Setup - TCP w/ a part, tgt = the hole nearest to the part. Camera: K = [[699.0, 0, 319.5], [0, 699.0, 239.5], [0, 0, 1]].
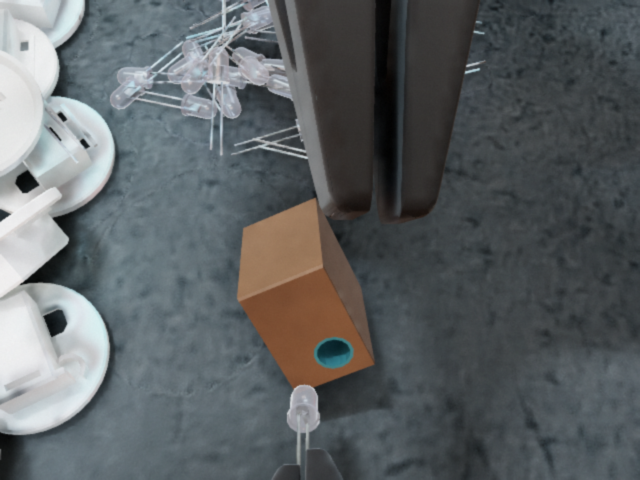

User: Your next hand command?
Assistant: Swing the part's rear end 3 deg to the right and 8 deg away from the viewer, pivoting on its leading end. Move the part 6.0 mm to the right and 2.4 mm toward the viewer. Then slide it straight in.
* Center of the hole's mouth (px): [333, 353]
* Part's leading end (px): [304, 390]
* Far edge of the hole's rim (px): [334, 366]
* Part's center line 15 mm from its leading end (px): [302, 443]
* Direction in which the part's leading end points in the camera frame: [0.01, -0.38, 0.93]
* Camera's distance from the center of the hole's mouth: 13.5 cm
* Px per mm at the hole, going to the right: 5.3
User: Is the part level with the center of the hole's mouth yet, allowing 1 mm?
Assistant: No
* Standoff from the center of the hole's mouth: 7.1 mm
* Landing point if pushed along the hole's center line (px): [303, 365]
